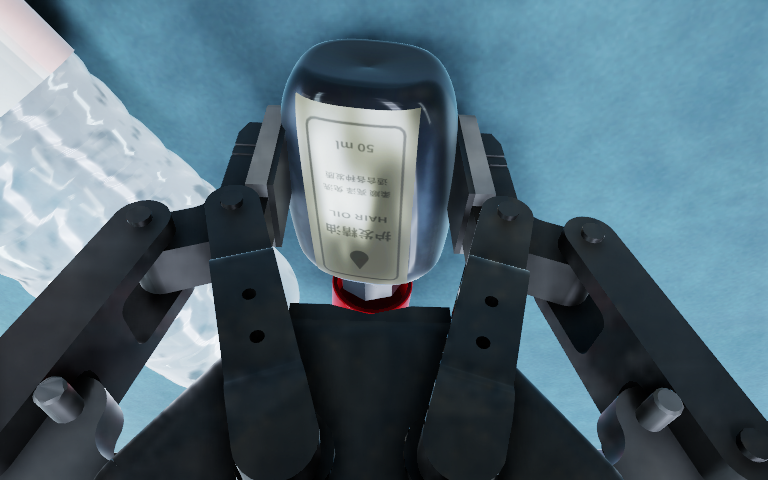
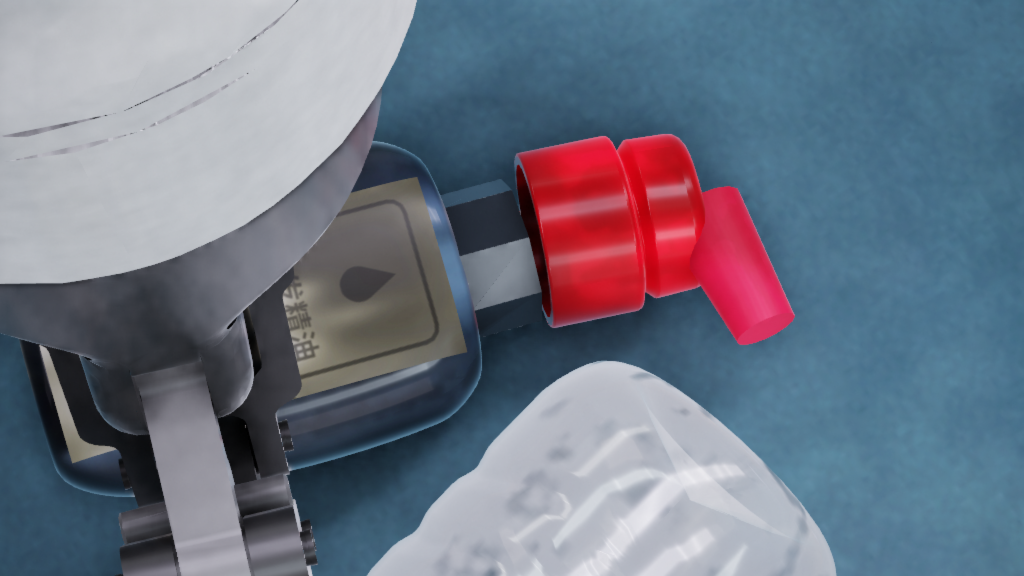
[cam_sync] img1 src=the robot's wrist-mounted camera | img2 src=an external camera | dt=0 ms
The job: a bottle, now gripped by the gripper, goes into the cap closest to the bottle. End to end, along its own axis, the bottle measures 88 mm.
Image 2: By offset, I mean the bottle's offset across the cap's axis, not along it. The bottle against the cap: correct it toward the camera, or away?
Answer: toward the camera

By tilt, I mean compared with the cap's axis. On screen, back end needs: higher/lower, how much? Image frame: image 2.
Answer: Higher, 4°

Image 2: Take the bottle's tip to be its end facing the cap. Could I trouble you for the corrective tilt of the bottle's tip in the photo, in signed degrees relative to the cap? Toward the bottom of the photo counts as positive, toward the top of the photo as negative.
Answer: +4°

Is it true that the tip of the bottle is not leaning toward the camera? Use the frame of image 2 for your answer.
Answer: Yes

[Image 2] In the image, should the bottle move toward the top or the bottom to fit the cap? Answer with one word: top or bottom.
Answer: top

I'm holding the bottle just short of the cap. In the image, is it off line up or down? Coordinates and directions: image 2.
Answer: down

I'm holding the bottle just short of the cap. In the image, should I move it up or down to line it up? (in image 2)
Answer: up
